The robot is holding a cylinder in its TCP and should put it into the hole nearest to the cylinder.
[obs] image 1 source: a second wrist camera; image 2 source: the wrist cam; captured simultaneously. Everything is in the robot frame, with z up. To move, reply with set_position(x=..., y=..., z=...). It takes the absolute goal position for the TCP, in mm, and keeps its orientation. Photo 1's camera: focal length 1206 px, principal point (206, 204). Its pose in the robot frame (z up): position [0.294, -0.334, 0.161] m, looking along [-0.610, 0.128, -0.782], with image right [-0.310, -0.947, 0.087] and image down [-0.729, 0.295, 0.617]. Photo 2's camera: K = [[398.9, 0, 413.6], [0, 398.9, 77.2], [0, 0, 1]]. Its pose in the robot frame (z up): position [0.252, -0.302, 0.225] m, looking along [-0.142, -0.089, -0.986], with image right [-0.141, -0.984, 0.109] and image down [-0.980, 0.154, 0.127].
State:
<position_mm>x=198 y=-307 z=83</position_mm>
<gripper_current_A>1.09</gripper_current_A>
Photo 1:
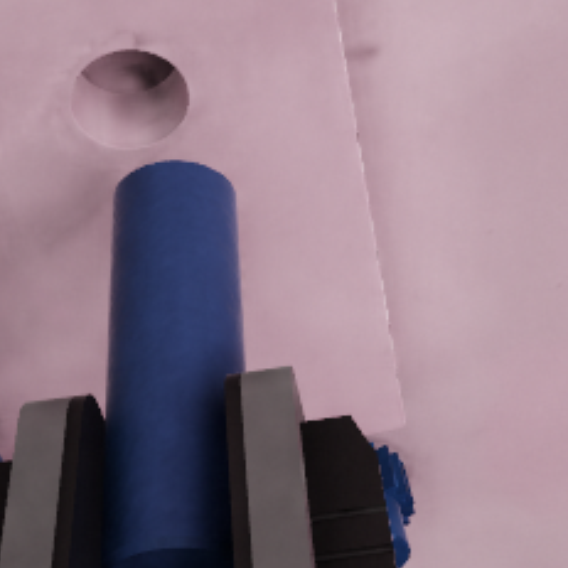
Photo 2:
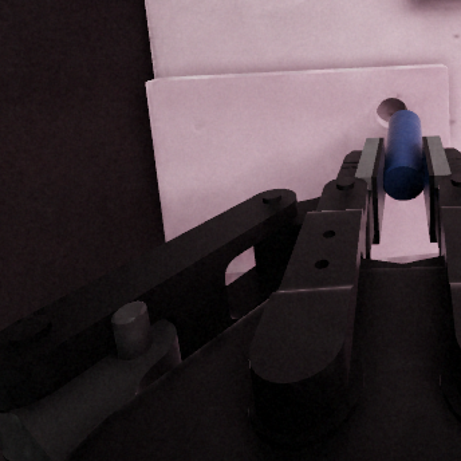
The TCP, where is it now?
x=198 y=-307 z=83
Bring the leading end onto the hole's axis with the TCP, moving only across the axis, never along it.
set_position(x=199, y=-302, z=83)
